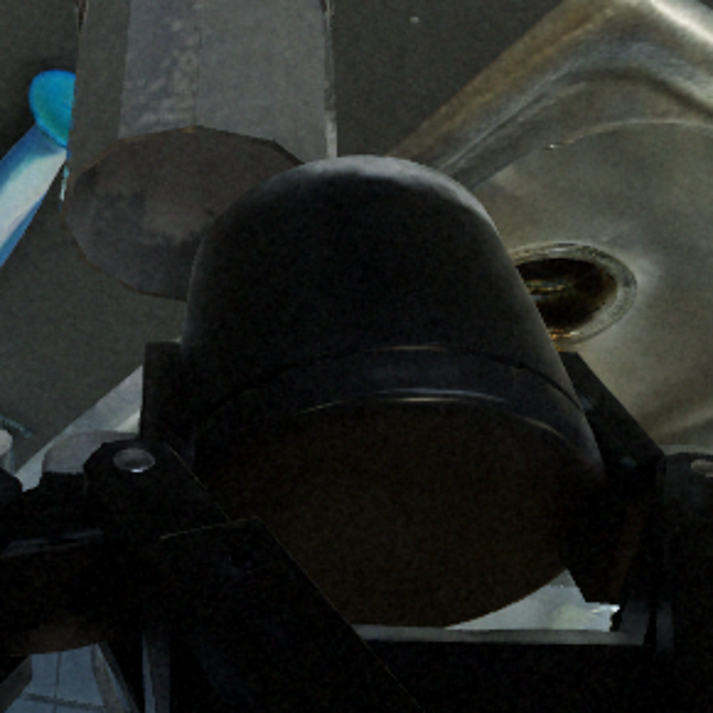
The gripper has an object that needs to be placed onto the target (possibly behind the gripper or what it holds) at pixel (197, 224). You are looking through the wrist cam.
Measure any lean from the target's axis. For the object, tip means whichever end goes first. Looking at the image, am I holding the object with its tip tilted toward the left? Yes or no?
Yes
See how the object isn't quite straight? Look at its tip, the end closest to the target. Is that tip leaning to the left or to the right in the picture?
Left
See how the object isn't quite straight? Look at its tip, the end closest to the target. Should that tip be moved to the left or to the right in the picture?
Right
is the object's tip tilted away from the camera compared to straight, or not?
yes
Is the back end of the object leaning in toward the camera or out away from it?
toward
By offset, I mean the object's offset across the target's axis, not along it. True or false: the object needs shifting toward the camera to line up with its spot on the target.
False
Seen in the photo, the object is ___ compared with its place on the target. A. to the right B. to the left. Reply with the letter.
A
